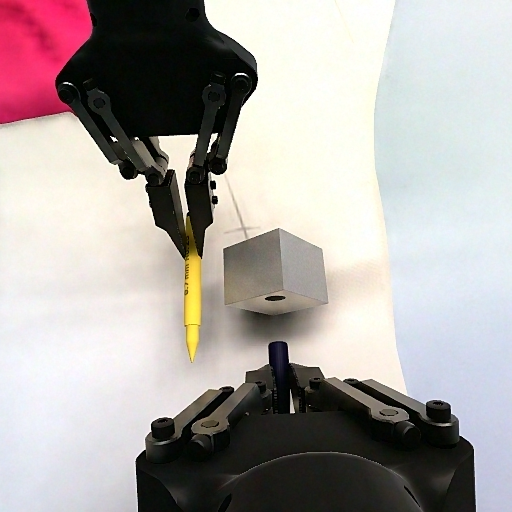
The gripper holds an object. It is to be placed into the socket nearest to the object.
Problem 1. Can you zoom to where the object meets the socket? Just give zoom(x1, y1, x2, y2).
zoom(200, 230, 380, 410)
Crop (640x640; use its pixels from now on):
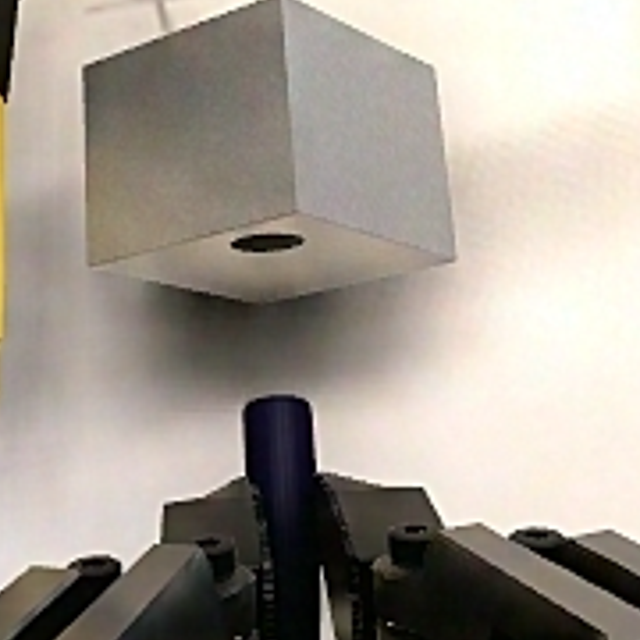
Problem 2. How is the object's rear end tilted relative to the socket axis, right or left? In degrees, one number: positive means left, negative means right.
0
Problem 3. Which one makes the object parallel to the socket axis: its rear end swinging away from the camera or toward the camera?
Away
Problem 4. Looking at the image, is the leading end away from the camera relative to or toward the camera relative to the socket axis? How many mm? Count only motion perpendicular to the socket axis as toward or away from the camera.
Unclear from this view: somewhere between 3.0 mm toward and 7.0 mm away. I'd look again from closer, or from another side.
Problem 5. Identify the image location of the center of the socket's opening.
(267, 242)
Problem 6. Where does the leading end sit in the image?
(276, 404)
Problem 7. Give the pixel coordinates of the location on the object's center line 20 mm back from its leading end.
(284, 534)
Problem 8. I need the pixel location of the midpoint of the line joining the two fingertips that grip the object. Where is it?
(281, 490)
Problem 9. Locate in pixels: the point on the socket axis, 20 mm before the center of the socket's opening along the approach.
(275, 366)
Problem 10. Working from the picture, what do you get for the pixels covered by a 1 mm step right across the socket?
6.2
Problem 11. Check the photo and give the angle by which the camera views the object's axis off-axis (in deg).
73
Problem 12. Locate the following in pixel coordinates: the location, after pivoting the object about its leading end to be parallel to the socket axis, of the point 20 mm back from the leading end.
(285, 537)
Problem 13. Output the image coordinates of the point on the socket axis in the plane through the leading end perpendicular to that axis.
(278, 402)
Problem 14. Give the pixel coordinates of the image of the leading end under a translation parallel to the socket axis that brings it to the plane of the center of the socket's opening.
(265, 247)
